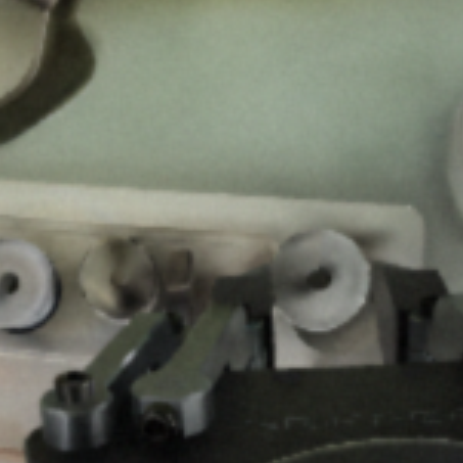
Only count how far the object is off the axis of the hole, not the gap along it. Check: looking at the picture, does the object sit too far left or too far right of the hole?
Too far left
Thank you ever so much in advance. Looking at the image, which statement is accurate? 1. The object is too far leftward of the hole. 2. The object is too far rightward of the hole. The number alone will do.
1
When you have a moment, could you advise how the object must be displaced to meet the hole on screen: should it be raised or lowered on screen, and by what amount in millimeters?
Lowered, 5 mm
